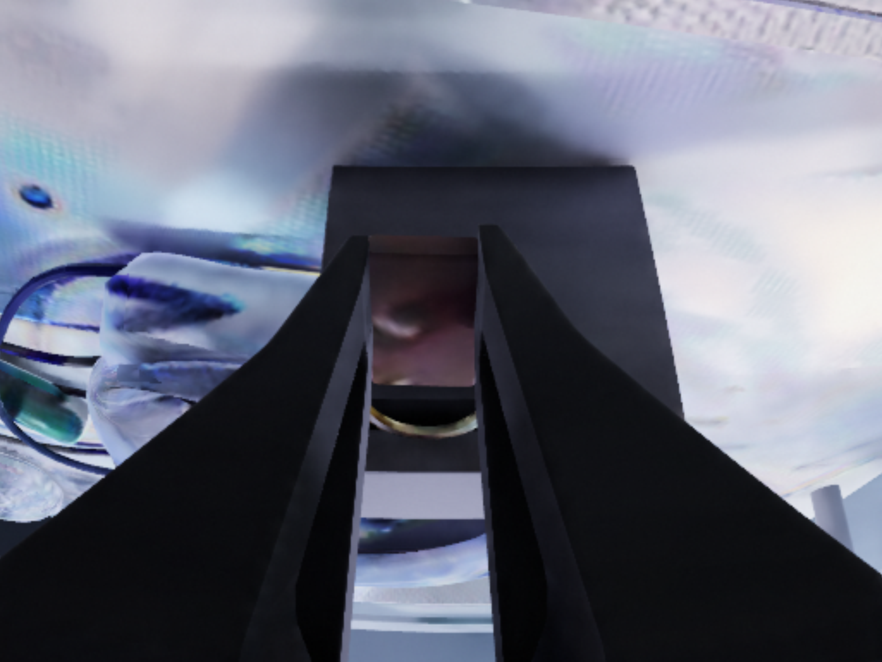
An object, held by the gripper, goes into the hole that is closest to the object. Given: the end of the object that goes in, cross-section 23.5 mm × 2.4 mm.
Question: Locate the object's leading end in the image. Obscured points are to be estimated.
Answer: (424, 436)
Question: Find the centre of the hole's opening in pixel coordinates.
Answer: (424, 415)
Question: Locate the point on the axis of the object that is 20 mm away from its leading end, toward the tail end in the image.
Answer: (424, 367)
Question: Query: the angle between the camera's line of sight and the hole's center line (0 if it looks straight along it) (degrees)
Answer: 23
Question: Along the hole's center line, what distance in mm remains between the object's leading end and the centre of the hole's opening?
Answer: 0 mm
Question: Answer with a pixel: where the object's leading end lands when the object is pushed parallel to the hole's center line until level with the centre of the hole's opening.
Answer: (424, 437)
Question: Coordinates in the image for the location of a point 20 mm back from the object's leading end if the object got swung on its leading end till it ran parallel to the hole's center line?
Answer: (424, 389)
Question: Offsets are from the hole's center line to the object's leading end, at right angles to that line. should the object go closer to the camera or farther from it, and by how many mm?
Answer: farther from the camera, 4 mm
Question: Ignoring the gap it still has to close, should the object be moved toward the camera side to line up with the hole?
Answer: No
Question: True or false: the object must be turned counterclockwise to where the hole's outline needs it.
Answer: True
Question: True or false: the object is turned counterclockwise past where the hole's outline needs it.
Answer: False
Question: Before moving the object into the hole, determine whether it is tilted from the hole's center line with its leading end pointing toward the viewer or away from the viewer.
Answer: Toward
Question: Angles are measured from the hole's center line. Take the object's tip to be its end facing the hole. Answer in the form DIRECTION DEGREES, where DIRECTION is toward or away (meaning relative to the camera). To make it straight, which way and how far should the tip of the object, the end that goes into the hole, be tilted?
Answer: away 12
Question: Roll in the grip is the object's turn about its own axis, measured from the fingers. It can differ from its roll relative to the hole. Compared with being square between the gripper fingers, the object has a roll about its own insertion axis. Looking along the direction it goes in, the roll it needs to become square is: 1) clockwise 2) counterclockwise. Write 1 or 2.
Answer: 2
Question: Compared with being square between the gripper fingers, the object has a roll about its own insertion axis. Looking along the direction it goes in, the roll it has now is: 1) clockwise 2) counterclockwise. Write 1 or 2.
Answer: 1
